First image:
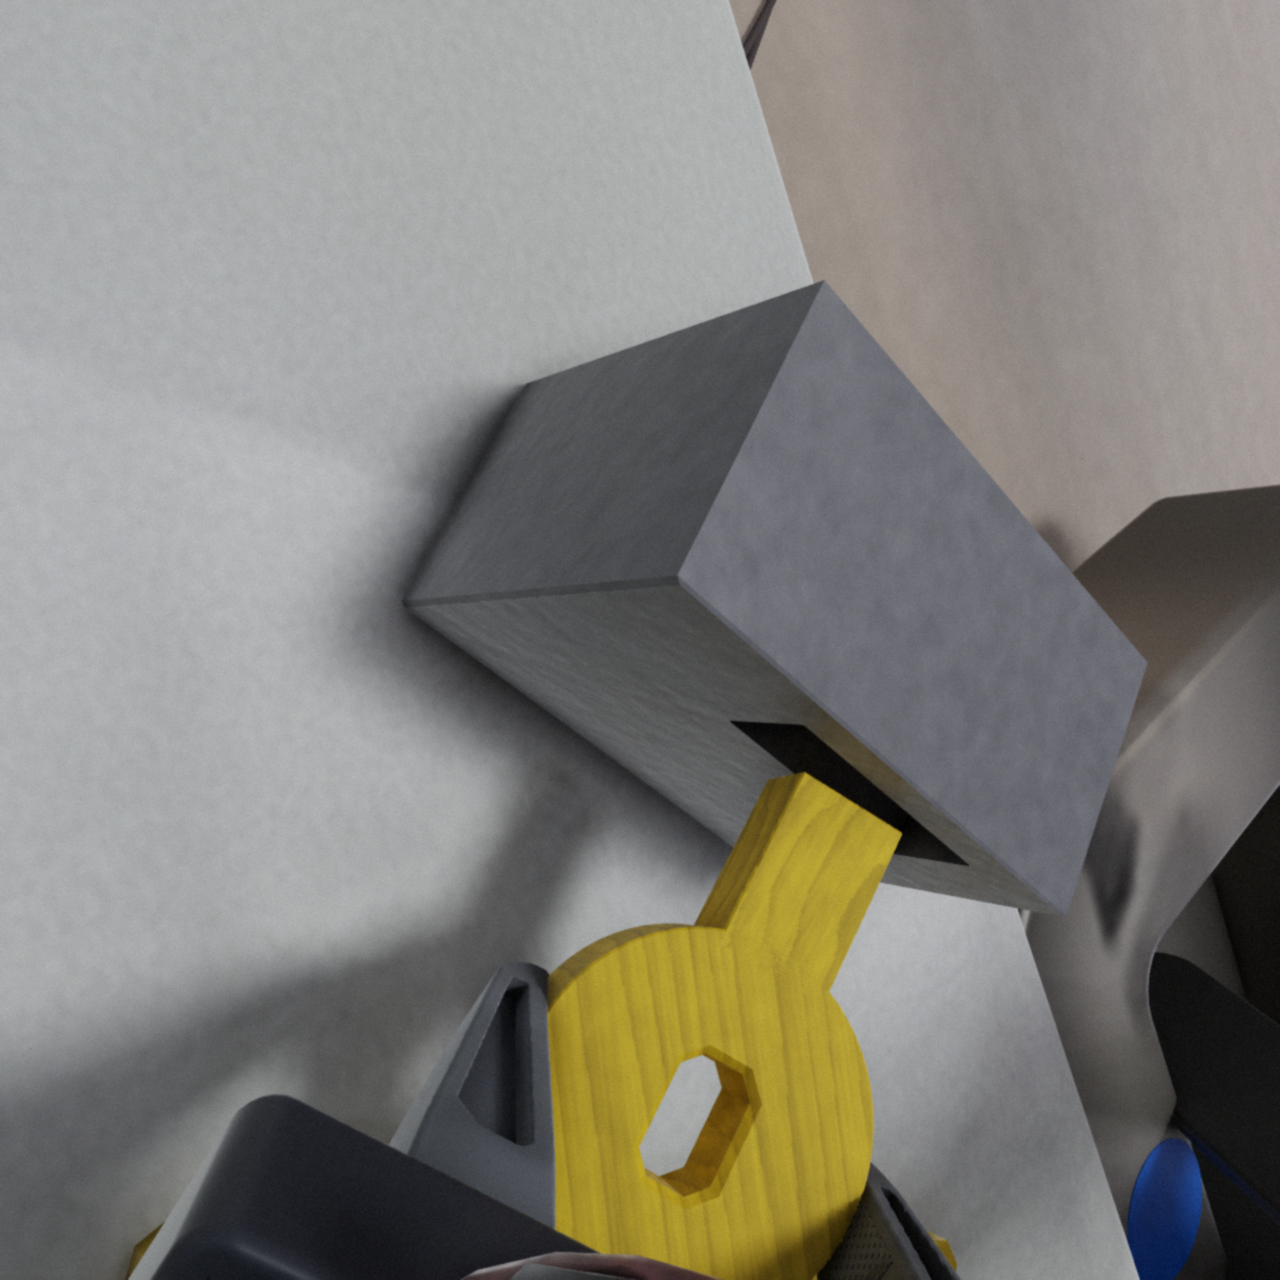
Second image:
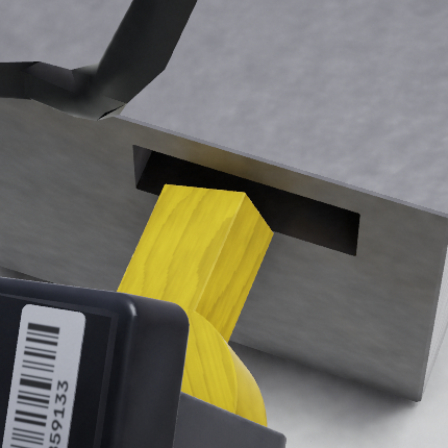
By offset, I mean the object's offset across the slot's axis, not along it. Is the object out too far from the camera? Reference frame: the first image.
No

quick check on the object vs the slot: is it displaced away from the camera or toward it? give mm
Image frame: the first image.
toward the camera, 3.2 mm

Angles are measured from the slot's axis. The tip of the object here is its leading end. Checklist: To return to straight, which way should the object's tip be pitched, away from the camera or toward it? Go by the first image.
The tip should be pitched 2° away from the camera.

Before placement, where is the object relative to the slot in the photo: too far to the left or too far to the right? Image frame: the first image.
It's too far to the left.

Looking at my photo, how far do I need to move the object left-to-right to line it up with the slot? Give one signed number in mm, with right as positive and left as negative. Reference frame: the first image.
+2.2 mm

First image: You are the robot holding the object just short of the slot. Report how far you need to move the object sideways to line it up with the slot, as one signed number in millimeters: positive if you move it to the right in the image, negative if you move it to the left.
+2.2 mm

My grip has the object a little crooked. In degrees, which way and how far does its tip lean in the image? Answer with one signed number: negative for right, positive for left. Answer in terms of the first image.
-4°

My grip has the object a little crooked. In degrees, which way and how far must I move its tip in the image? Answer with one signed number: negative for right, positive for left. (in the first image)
4°

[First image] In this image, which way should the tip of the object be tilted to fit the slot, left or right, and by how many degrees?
Left, 4 degrees
